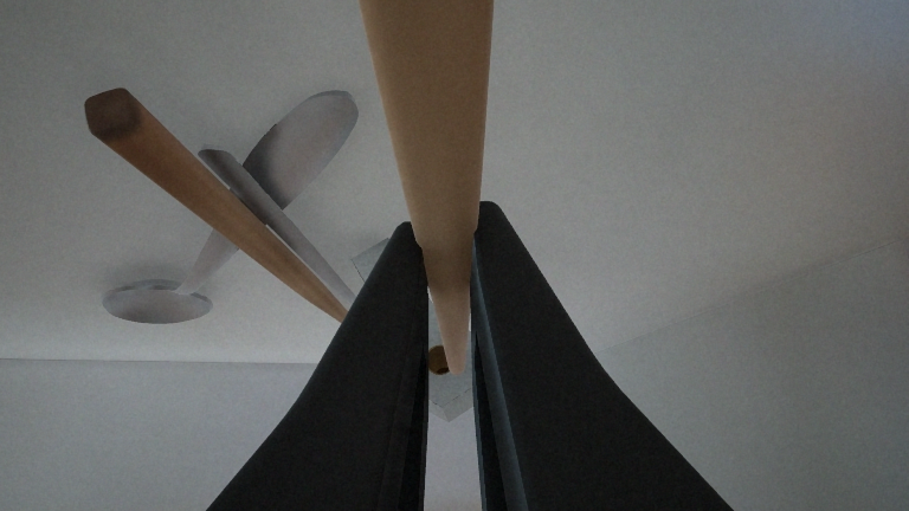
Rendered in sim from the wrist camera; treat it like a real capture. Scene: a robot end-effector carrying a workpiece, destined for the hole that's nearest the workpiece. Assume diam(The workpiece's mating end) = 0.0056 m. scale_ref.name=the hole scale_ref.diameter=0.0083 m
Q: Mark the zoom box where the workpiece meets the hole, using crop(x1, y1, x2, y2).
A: crop(390, 320, 510, 440)
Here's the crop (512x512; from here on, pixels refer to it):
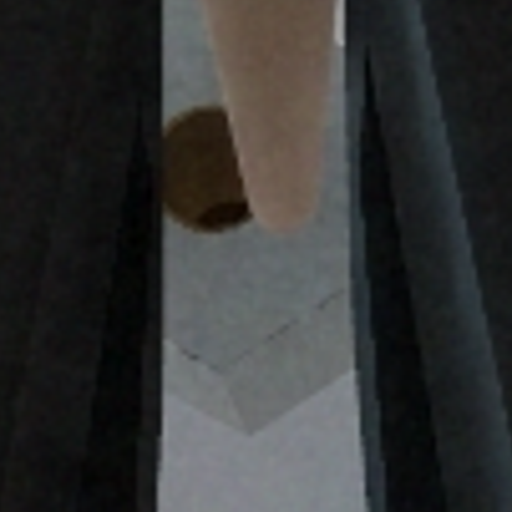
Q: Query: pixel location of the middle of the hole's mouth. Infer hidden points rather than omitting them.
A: [212, 168]
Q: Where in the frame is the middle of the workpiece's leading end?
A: [284, 199]
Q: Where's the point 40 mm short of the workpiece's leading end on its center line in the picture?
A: [273, 62]
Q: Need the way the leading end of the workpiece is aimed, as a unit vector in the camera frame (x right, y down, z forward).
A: [0.02, 0.35, 0.94]
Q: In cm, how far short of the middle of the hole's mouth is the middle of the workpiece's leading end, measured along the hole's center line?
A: Unclear when looking along the axis: probably 0.9 to 2.8 cm. A side view would settle it.
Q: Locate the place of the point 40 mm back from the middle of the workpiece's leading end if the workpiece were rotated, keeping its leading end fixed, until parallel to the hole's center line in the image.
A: [267, 65]
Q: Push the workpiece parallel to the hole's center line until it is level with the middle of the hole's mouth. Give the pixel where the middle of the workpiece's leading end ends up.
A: [288, 236]
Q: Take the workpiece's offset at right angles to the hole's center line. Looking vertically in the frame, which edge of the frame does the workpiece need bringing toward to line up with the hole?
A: The top edge
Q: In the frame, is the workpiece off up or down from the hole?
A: down
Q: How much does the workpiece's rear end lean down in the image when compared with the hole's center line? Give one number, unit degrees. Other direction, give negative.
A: 0
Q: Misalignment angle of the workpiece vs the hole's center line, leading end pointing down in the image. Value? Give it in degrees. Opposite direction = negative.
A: 0
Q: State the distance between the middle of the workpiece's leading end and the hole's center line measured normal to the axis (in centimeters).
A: 0.7 cm
